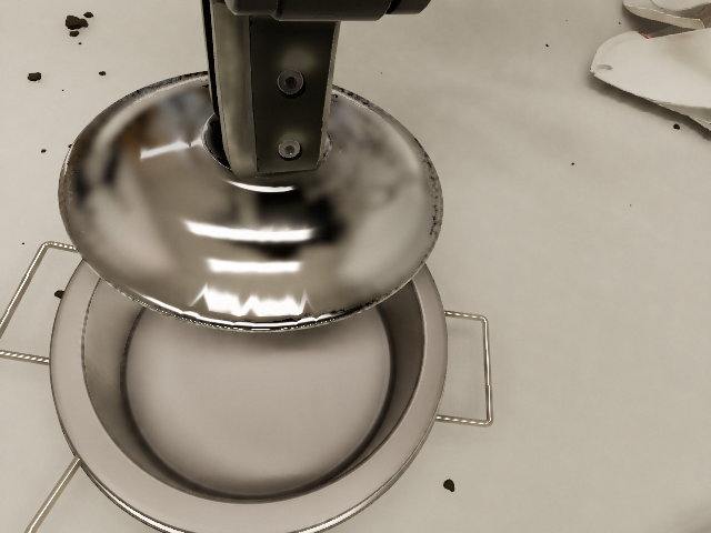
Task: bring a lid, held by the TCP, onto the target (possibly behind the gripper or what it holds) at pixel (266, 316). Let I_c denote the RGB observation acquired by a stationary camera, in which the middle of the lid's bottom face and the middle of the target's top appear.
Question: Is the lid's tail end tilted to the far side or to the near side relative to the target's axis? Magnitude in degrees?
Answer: 8 degrees to the far side
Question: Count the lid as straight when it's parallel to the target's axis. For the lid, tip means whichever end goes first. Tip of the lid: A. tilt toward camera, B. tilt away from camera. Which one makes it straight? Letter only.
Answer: B
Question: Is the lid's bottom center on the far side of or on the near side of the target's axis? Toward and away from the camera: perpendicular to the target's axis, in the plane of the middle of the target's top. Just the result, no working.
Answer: Far side
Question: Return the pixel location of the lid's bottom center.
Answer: (266, 171)
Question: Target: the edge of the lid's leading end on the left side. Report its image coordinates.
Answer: (65, 159)
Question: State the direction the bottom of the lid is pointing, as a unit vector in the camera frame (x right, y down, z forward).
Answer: [-0.17, 0.60, 0.78]
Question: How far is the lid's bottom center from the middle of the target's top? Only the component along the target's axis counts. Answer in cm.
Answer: 1.5 cm
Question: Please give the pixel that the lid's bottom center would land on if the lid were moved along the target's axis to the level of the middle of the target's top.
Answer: (266, 205)
